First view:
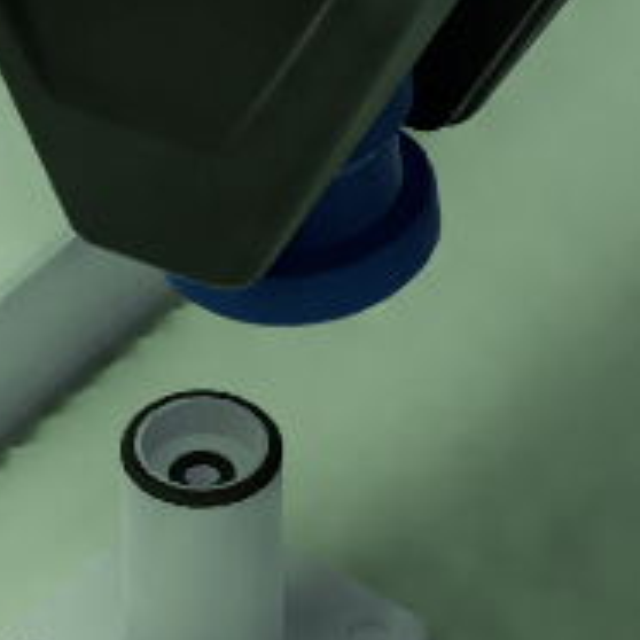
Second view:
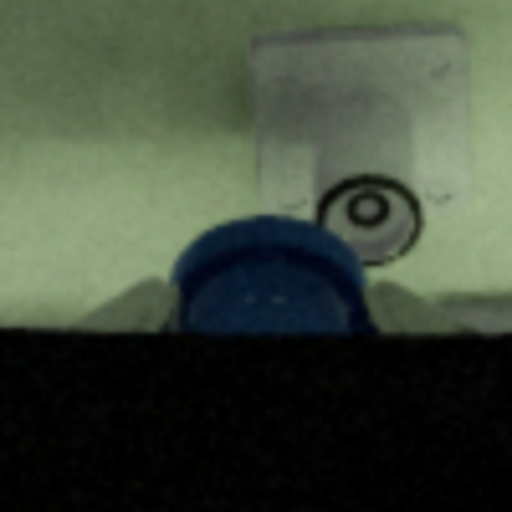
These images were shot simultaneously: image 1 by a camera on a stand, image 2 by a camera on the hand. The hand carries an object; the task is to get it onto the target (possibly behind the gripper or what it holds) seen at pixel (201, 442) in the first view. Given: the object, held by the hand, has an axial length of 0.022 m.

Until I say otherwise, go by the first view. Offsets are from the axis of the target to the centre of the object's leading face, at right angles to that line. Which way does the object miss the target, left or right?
right

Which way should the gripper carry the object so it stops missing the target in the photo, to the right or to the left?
It should carry it to the left.

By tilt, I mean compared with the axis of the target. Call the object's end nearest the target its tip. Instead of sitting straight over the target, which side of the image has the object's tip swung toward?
Right

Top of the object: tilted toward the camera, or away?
Away

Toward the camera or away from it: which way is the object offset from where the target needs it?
Away
